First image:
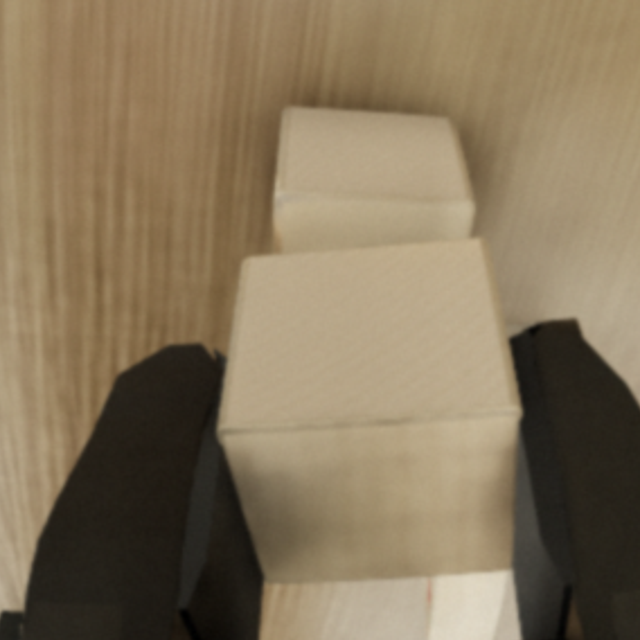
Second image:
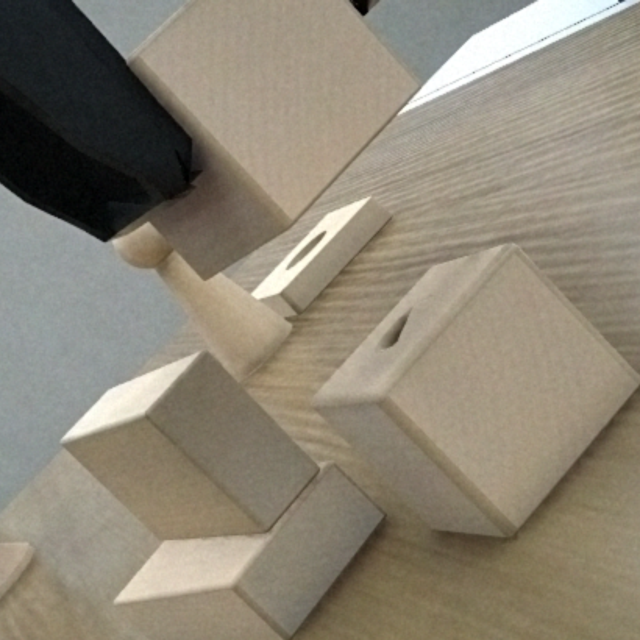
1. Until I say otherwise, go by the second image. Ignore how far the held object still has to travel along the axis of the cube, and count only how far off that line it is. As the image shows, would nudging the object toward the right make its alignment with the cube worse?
Yes

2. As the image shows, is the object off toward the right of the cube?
Yes

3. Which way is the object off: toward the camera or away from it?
Toward the camera, 8 mm.

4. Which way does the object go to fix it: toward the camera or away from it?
Away from the camera, 8 mm.

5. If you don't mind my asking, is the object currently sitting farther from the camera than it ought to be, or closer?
closer
